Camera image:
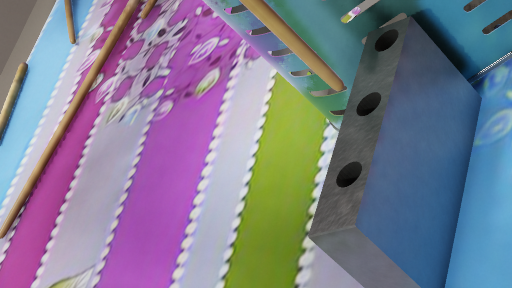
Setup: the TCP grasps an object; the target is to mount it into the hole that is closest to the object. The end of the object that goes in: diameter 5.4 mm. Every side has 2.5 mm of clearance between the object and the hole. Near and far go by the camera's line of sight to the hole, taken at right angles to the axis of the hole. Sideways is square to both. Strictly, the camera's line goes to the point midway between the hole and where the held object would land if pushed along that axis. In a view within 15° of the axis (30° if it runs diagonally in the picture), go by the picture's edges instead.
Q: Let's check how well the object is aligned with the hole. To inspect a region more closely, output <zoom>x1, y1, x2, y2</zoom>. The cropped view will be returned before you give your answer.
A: <zoom>280, 20, 400, 140</zoom>
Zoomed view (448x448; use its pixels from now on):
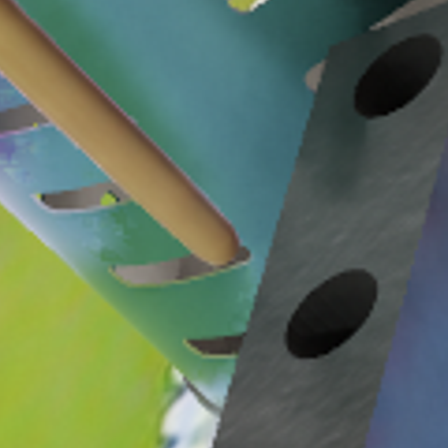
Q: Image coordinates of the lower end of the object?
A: [230, 256]
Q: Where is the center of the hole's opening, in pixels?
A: [331, 314]
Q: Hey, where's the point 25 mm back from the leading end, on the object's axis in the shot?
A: [54, 80]
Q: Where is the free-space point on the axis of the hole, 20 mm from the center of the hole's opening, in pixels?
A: [201, 178]
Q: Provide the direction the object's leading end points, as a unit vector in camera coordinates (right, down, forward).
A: [0.66, 0.60, 0.44]
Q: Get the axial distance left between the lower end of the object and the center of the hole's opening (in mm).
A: 11.3 mm
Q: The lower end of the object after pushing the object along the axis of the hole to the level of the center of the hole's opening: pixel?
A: [303, 330]
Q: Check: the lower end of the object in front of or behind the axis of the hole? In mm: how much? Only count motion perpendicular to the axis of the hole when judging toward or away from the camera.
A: behind, 1.3 mm
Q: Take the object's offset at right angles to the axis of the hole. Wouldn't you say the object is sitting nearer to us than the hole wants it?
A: No
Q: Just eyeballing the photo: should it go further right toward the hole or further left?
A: It should go further right.
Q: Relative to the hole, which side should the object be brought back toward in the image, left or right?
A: Right
